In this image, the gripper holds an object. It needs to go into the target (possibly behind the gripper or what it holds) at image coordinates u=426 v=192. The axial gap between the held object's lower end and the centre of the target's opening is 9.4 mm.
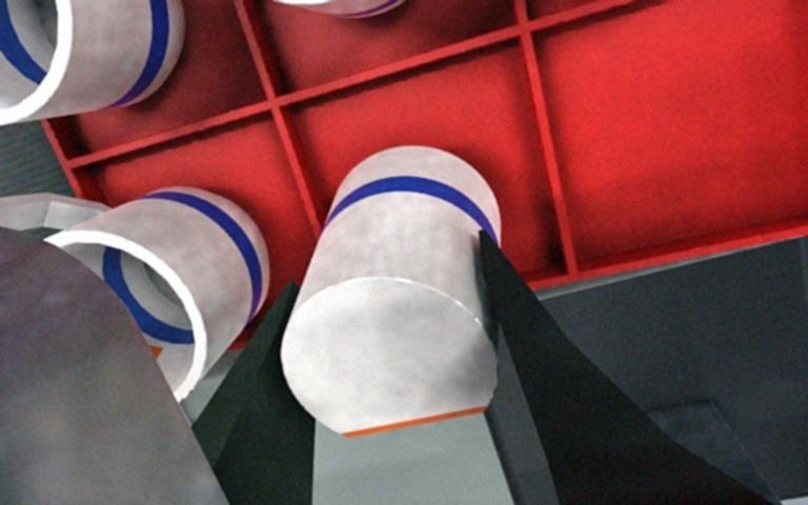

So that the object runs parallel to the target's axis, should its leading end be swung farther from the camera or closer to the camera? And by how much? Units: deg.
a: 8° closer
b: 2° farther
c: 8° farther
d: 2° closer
c
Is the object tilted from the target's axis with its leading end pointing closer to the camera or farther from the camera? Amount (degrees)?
Closer, 8°
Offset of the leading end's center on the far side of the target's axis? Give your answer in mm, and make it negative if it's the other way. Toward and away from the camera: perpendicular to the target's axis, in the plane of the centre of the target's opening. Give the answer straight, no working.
9.3
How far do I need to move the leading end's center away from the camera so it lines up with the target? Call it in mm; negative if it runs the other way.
-9.3
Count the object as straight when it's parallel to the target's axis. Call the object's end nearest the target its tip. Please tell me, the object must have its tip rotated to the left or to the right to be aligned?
To the right.
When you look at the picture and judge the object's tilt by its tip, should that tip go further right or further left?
The tip should go further right.
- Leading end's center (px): (414, 227)
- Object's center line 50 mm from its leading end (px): (396, 324)
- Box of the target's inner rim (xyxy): [278, 33, 569, 319]
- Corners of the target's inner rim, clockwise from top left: (278, 106), (521, 33), (569, 274), (351, 319)
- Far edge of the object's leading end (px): (391, 294)
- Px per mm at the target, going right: 3.2
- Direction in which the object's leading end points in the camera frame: [0.10, -0.48, 0.87]
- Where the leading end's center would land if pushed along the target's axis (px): (417, 218)
